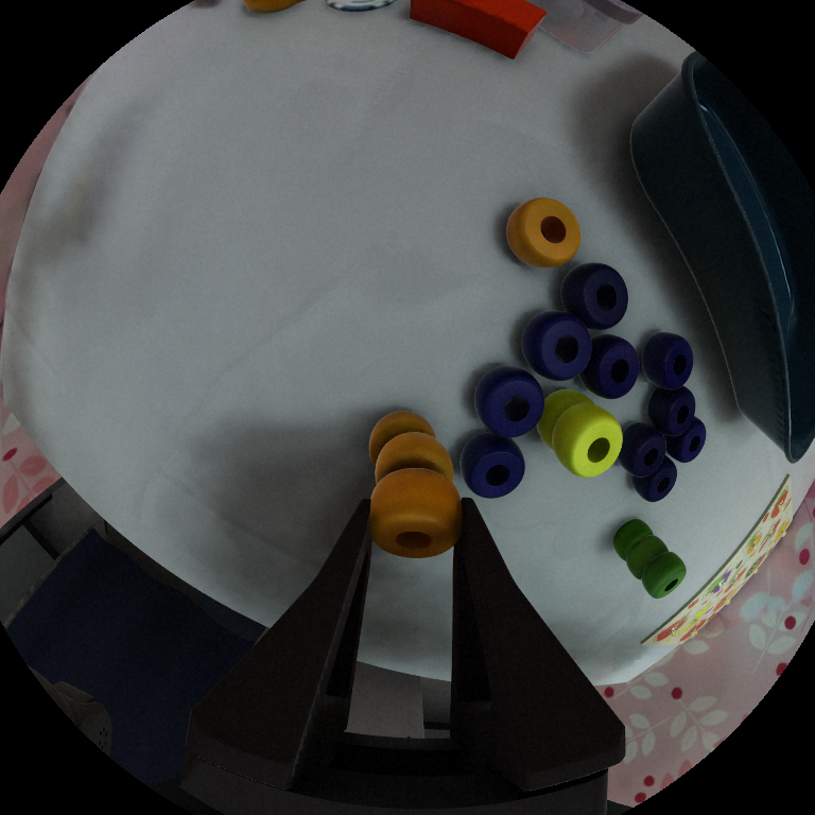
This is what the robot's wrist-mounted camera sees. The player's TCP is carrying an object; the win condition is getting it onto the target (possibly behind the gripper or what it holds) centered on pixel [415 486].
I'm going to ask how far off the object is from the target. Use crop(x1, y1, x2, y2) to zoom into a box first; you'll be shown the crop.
crop(320, 430, 480, 590)
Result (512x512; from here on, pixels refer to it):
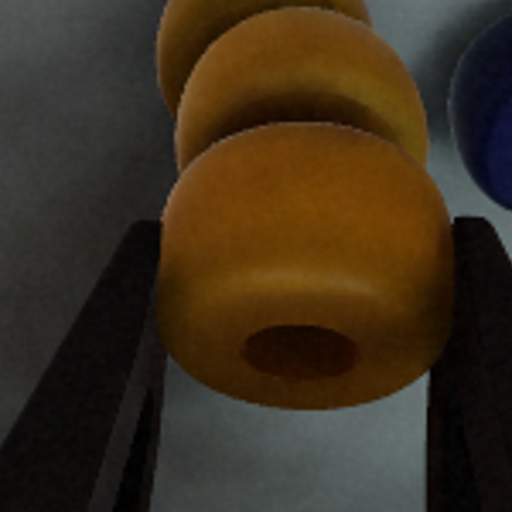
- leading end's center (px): (308, 197)
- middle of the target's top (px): (305, 181)
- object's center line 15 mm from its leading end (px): (302, 323)
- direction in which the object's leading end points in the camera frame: [0.06, -0.59, 0.80]
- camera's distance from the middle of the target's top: 11.0 cm
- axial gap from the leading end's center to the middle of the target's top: 6.3 mm
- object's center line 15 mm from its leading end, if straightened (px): (316, 293)
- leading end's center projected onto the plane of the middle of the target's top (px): (305, 164)
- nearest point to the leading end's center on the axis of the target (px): (307, 215)
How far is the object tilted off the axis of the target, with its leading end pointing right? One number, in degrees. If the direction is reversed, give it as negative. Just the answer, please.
+6
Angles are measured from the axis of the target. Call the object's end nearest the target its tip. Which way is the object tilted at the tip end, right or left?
Right
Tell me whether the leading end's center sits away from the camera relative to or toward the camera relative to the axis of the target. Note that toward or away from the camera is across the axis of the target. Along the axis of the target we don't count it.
toward
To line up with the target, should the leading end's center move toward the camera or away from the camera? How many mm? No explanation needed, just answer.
away, 2.2 mm
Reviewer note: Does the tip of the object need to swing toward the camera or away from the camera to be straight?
The tip needs to swing 16° away from the camera.
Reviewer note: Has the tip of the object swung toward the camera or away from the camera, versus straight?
The tip has swung 16° toward the camera.
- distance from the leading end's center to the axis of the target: 2.2 mm
